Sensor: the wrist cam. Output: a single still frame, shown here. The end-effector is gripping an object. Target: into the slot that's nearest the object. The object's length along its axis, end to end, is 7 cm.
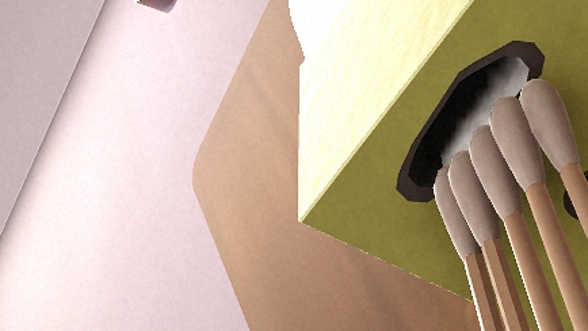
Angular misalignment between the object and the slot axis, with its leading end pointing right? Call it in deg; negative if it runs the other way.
-1

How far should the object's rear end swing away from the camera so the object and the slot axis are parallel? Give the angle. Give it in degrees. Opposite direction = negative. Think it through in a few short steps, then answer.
Leading end at [483, 126]
20 mm back along its center line: [530, 262]
If it were straight, that would be at [518, 236]
The difference has a component of 31.6 px away from the camera
At about 7.64 px/mm, that's 31.6 / 7.64 = 4.1 mm
Its rear end leans asin(4.1 / 20) = 12° that way, so its leading end points towards the camera
=> -12
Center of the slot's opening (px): [461, 120]
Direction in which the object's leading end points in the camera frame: [-0.21, -0.62, 0.75]
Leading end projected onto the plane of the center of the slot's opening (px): [479, 113]
